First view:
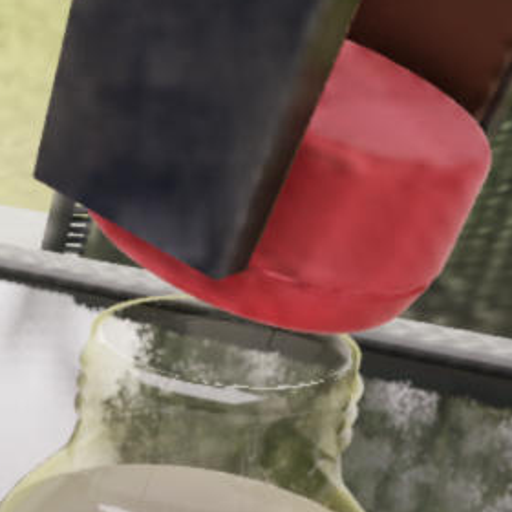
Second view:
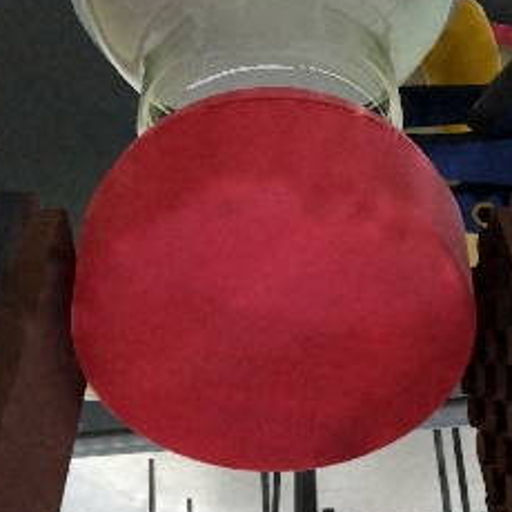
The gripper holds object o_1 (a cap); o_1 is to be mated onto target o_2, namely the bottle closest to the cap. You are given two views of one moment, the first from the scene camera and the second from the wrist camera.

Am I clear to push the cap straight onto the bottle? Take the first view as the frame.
Not yet. Swing the cap's back end 15.8° left and 8.1° farther from the camera, pivoting on its leading end. Then slide it straight on.
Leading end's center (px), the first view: (238, 239)
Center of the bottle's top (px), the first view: (223, 337)
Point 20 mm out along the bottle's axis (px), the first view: (255, 152)
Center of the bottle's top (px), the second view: (269, 157)
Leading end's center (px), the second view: (271, 235)
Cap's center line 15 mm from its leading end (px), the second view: (273, 332)
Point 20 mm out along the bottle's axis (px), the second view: (272, 305)
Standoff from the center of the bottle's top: 1.10 cm
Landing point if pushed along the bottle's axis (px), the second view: (270, 159)
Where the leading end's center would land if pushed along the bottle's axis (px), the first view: (221, 337)
